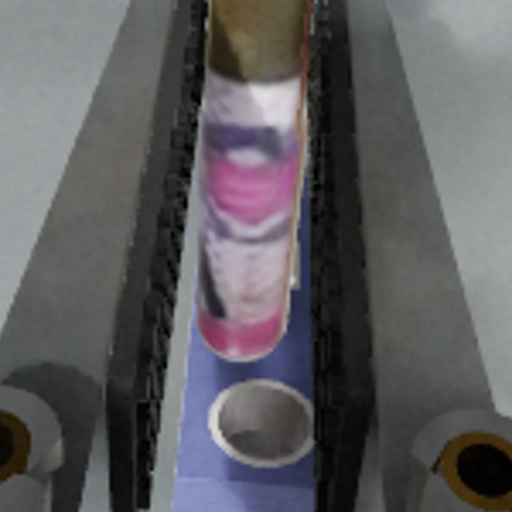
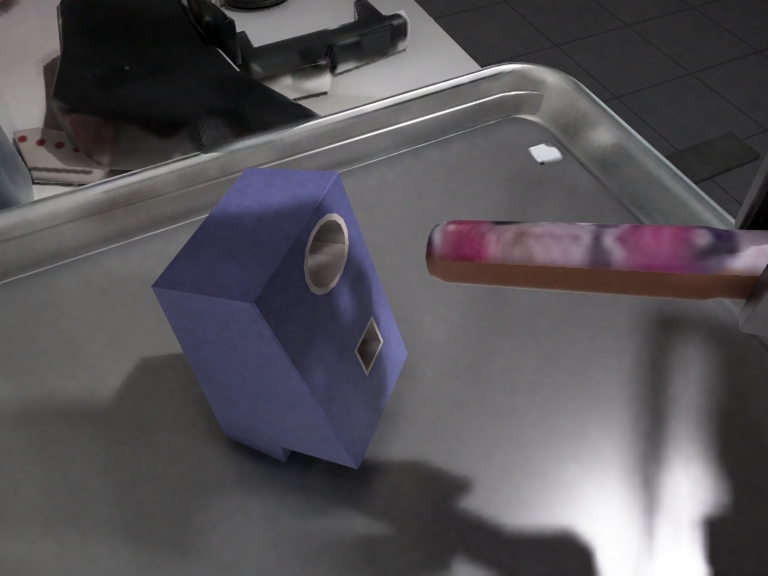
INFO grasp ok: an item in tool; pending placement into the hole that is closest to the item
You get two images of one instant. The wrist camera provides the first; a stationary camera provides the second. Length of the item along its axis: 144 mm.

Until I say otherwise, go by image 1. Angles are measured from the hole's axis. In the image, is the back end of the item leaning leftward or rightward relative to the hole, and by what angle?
Leftward, 3.2°

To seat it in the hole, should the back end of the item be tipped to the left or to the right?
right

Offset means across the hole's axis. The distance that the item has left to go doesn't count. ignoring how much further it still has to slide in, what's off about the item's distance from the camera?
it's too far

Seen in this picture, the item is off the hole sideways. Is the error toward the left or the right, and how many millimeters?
Toward the left, 7.5 mm
